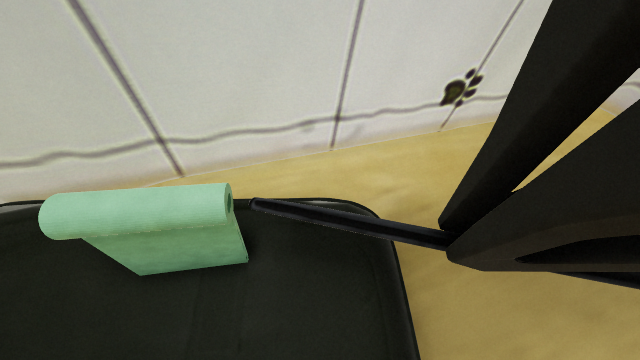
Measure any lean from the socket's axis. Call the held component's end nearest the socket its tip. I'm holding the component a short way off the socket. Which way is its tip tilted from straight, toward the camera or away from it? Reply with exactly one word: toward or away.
away
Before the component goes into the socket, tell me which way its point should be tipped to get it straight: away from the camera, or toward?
Toward
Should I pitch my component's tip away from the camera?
No.
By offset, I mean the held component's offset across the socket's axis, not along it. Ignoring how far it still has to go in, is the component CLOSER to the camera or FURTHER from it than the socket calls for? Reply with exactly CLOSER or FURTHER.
CLOSER
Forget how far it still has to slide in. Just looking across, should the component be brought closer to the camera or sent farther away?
farther away
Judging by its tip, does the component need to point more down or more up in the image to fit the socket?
down
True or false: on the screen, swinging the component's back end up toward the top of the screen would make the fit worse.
False
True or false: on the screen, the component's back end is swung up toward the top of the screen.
False
